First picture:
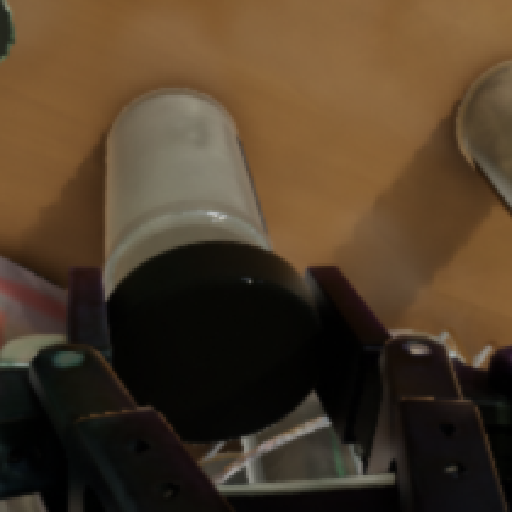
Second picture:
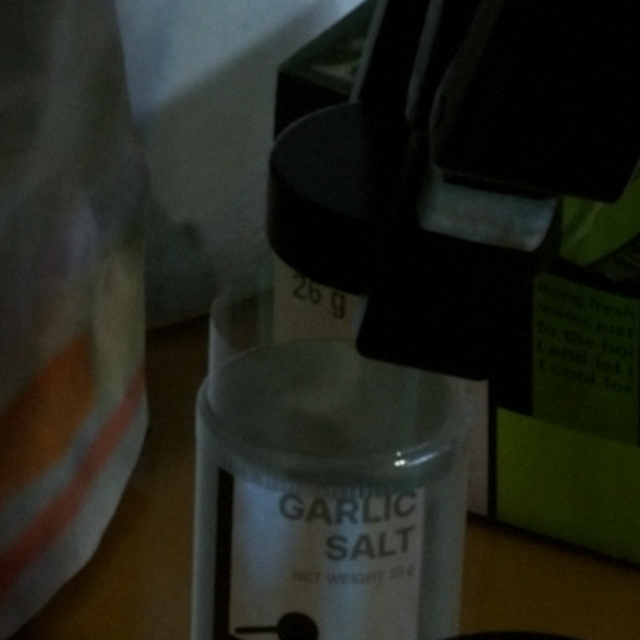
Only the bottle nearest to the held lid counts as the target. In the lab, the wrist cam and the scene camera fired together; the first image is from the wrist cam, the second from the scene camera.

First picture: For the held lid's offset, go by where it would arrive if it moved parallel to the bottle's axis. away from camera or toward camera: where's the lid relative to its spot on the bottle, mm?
toward camera, 10.4 mm
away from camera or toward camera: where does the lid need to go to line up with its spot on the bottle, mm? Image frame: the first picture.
away from camera, 10.4 mm
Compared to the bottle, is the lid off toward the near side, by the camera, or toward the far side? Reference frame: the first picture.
Toward the near side, 10.4 mm.
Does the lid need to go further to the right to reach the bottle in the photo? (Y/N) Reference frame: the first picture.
N
